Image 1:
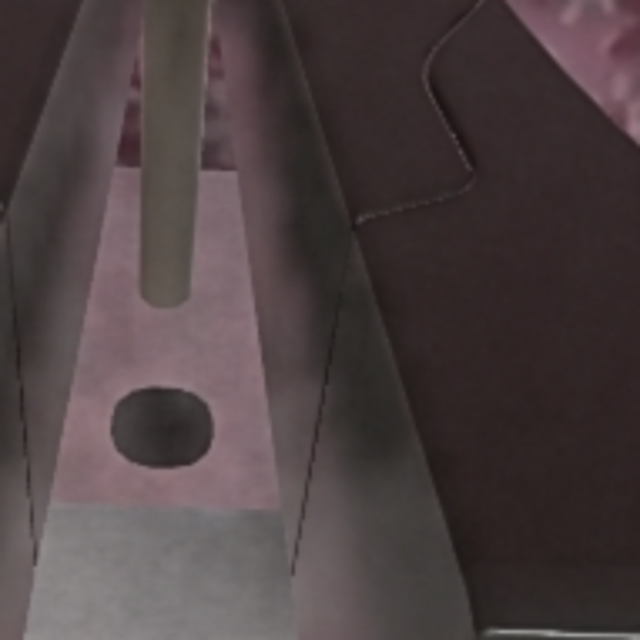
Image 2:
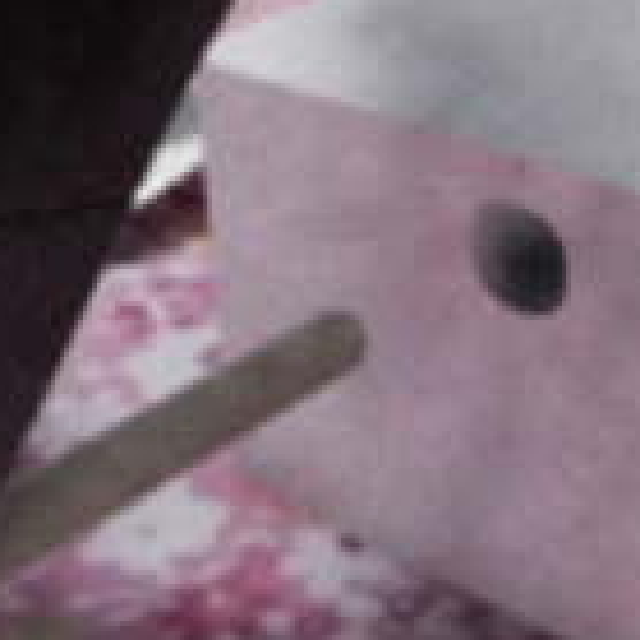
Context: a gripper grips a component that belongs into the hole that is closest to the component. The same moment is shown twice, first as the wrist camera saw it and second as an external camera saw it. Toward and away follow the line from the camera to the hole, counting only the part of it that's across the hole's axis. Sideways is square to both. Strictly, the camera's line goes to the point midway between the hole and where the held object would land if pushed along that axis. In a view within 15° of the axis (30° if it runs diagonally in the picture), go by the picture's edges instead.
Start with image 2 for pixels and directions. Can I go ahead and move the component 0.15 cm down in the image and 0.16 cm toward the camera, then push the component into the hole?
No. That move goes the wrong way. Shift the component 0.15 cm down in the image and 0.16 cm away from the camera. Then slide it straight in.
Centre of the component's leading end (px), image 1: (164, 293)
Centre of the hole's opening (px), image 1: (162, 426)
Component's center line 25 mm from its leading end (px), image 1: (174, 55)
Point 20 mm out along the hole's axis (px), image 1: (169, 264)
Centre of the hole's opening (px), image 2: (517, 258)
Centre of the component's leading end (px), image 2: (348, 334)
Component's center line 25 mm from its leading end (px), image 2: (81, 488)
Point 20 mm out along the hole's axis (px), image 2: (337, 366)
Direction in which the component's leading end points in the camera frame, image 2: [0.74, -0.39, 0.55]
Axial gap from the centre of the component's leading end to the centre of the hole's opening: 1.90 cm
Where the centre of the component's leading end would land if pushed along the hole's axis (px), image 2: (520, 233)
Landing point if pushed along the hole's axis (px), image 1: (158, 446)
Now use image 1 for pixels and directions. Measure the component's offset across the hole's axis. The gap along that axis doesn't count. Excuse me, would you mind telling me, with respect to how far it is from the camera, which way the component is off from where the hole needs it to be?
Too near the camera
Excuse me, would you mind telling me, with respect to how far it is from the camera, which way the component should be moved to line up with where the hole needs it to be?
Farther from the camera
